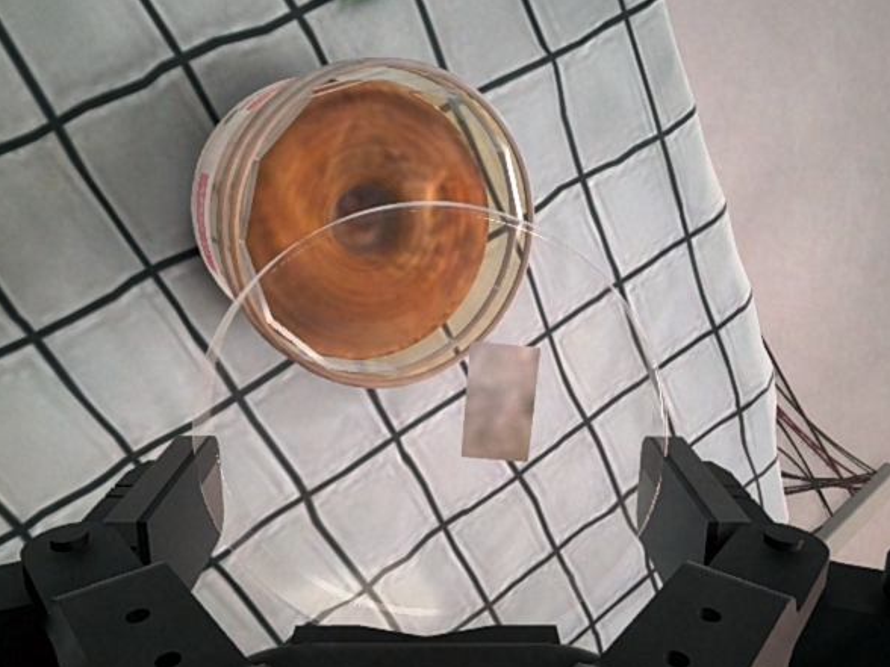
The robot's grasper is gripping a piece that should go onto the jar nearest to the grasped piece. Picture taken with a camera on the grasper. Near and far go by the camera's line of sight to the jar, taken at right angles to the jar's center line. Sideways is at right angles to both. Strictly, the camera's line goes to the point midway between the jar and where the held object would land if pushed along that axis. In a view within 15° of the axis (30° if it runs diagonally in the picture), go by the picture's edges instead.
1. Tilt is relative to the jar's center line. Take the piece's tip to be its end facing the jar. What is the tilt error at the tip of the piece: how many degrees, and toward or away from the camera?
24° away from the camera
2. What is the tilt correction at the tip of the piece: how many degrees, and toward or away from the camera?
24° toward the camera
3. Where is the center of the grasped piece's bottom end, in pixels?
(431, 424)
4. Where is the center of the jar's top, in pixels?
(398, 232)
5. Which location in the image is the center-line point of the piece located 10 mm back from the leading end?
(430, 443)
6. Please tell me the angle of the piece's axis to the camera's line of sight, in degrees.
20 degrees
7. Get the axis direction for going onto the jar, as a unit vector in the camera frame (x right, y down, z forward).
[-0.46, -0.24, 0.86]
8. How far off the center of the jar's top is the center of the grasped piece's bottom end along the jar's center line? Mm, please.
51.9 mm
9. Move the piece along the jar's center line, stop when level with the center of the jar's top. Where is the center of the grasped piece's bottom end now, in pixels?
(341, 354)
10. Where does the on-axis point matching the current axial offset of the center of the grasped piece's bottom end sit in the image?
(505, 264)
